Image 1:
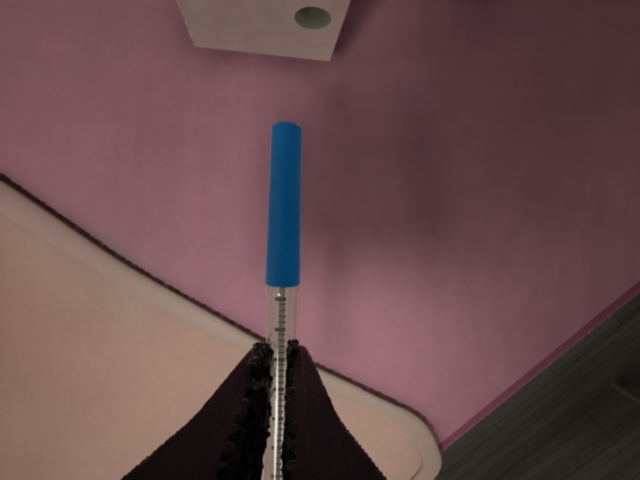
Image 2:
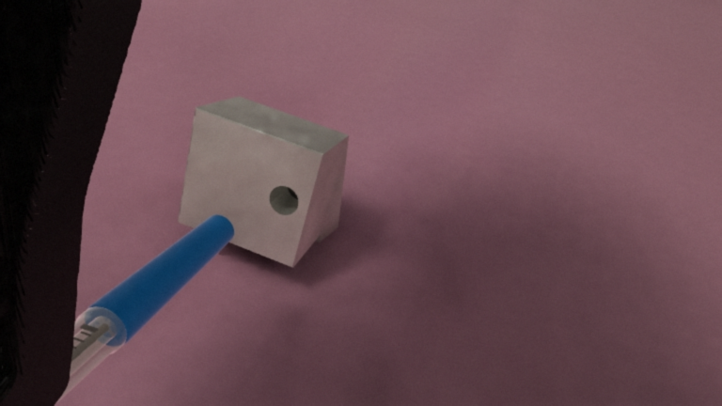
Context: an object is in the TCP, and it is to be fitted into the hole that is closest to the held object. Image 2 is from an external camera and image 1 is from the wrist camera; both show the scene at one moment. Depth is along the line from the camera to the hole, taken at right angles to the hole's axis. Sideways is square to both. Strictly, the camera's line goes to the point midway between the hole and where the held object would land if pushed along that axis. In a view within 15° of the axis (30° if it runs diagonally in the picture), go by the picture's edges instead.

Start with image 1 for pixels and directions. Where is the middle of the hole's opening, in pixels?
(312, 18)

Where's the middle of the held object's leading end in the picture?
(286, 124)

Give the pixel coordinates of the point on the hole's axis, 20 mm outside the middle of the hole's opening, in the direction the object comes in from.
(309, 96)

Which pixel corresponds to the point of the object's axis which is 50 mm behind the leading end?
(281, 317)

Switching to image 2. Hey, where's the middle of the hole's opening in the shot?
(283, 200)

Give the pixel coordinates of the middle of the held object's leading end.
(221, 227)

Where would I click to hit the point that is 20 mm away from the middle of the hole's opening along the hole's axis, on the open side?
(254, 224)

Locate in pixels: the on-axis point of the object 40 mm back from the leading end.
(109, 323)

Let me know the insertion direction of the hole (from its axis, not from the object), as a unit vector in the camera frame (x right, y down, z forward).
[0.24, -0.32, 0.92]

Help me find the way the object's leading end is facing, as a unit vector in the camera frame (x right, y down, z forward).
[0.24, -0.38, 0.89]

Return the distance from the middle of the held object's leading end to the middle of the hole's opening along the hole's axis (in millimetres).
27.6 mm

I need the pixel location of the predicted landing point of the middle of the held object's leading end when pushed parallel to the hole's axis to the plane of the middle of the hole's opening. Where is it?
(267, 194)

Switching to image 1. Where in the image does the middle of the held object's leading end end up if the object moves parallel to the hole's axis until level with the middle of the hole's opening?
(290, 15)

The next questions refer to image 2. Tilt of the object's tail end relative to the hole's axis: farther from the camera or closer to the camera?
Farther

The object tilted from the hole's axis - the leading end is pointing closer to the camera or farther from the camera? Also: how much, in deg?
Closer, 3 degrees

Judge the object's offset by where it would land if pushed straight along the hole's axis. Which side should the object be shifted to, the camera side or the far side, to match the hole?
The camera side, 3.1 mm.

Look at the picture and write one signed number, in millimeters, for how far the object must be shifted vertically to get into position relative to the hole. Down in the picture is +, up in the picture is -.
+4.7 mm

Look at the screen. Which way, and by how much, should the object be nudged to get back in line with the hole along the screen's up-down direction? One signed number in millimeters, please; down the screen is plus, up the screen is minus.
+4.7 mm

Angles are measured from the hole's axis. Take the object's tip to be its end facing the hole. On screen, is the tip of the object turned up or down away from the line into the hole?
up

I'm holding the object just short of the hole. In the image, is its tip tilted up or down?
Up
